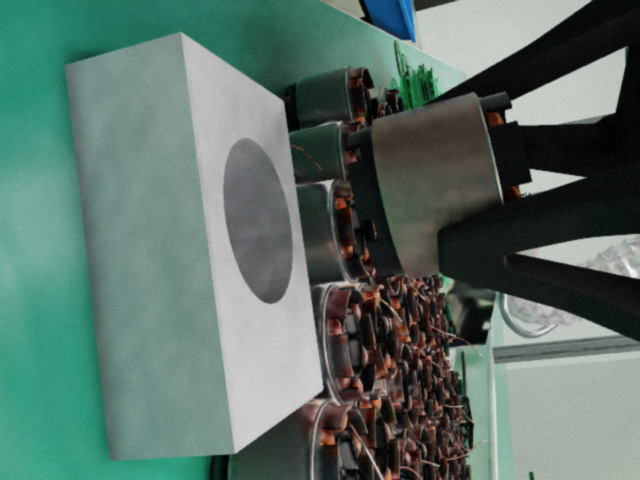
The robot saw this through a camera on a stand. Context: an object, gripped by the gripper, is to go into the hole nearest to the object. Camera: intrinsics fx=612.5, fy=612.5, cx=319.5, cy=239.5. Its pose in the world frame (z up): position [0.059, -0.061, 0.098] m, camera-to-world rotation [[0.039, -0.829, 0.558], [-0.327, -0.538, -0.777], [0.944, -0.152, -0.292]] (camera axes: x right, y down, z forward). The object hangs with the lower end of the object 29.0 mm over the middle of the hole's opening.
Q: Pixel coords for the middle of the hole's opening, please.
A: [262, 220]
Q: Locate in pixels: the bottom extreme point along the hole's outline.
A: [276, 302]
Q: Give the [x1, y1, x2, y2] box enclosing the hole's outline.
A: [223, 138, 292, 303]
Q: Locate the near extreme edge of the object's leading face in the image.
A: [355, 208]
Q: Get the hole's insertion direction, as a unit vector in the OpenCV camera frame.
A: [-0.94, 0.15, 0.29]
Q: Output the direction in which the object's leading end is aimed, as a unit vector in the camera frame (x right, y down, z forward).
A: [-0.95, 0.21, 0.24]
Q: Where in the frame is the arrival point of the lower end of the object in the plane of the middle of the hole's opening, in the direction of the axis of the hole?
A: [271, 222]
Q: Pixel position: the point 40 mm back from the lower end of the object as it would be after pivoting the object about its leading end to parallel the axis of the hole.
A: [519, 179]
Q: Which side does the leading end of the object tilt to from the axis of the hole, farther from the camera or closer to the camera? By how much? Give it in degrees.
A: Closer, 3 degrees
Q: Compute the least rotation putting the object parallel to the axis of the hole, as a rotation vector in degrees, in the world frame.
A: [0, -5, 0]
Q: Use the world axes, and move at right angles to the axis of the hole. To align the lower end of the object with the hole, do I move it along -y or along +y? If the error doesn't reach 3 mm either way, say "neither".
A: +y
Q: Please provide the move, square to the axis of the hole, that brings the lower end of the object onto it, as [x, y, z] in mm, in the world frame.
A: [-3.2, 5.6, 0.0]
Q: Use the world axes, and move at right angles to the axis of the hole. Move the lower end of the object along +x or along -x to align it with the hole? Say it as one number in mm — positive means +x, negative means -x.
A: -3
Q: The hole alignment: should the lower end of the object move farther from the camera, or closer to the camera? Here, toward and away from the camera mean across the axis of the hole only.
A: Closer
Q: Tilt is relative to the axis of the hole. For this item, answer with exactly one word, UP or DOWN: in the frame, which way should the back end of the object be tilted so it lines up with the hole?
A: DOWN
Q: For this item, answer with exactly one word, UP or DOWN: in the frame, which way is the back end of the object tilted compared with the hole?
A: UP
